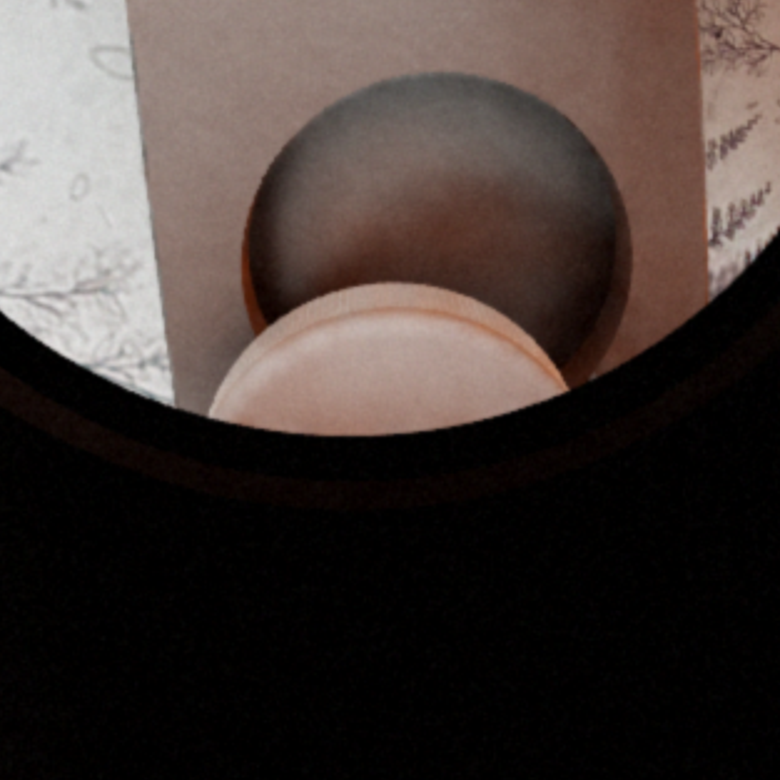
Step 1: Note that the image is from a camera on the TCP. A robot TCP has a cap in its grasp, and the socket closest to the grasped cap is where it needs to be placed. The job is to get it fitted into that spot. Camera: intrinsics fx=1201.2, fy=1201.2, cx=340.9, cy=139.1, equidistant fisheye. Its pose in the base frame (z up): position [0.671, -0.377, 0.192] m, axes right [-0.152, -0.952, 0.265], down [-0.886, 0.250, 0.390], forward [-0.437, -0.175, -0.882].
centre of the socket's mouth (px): (438, 269)
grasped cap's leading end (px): (393, 471)
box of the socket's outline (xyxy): [242, 73, 632, 450]
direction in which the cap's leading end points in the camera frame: [0.02, -0.01, 1.00]
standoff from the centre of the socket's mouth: 10 mm

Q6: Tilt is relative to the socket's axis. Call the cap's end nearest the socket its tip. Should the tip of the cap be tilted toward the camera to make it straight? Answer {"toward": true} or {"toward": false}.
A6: {"toward": true}

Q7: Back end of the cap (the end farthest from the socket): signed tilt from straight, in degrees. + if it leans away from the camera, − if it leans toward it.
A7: -8°

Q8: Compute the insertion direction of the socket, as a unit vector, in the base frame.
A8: [-0.30, -0.22, -0.93]

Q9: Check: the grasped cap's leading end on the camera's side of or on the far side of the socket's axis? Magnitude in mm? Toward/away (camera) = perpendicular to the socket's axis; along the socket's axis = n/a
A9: far side, 18 mm

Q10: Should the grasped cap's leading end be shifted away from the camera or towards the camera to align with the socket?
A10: towards

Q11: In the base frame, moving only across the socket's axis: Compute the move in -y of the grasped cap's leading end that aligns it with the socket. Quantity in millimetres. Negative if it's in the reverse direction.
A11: 9

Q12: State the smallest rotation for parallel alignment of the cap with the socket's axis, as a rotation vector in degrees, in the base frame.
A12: [-1, -8, 2]

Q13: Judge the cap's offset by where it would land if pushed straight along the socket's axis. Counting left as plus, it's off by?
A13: 8 mm

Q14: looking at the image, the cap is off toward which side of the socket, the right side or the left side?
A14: the left side

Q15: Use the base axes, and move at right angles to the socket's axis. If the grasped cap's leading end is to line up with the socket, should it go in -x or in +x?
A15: +x
